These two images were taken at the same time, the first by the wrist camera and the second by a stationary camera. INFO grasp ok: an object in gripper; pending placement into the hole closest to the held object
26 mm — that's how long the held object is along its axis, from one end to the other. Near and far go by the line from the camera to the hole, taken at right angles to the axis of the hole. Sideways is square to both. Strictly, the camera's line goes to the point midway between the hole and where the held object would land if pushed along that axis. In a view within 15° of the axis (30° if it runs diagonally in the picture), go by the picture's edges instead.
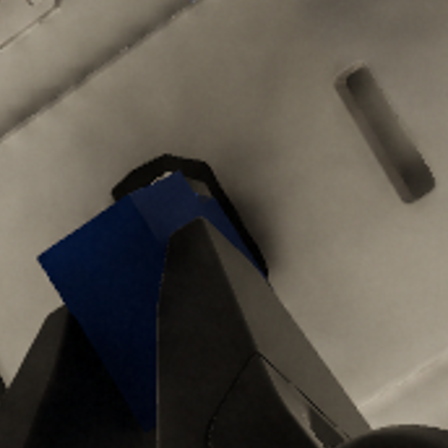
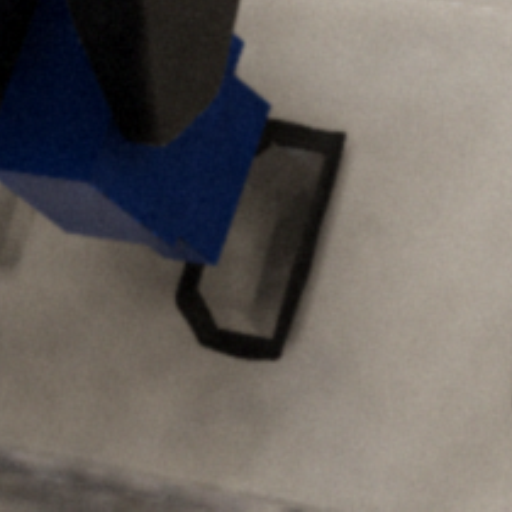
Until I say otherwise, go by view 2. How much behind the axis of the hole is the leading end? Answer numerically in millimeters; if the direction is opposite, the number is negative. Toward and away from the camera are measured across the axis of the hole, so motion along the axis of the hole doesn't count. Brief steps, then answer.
View 2: leading end at (208, 180), hole at (254, 236)
View 1: leading end at (216, 262), hole at (195, 245)
Let g be the gap along the axis, d the offset away from view 2's camera, and s the offset downward in view 2
s ≈ -2.3 mm
In view 2 it looks 6.4 mm out along the axis: 0.55 g + 0.84 d = 6.4
In view 1 it looks -1.7 mm out along the axis: 0.44 g - 0.9 d - 0.06 s = -1.7
Solving: g = 4.9 mm, d = 4.4 mm
Answer: 4.4
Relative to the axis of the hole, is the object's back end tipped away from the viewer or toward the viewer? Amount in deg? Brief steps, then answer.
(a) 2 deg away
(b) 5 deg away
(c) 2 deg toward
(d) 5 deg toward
If it were straight, the object would be seen about 34° from end-on
It's seen about 39° from end-on
Its back end leans 39 - 34 = 5° away from the viewer, so its leading end points toward the viewer
Answer: b
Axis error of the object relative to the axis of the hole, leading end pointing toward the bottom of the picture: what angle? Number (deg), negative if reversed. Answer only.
4
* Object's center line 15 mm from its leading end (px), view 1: (172, 290)
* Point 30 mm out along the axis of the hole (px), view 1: (73, 283)
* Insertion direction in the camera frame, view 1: [0.38, 0.03, 0.92]
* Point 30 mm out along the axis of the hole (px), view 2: (98, 142)
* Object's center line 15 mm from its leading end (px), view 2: (128, 116)
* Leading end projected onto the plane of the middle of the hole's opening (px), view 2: (233, 195)
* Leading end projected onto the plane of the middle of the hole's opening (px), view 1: (233, 256)
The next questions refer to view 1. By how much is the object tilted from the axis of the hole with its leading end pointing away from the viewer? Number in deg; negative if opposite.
4
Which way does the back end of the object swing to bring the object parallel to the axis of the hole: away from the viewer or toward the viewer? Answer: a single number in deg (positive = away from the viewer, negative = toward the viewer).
4
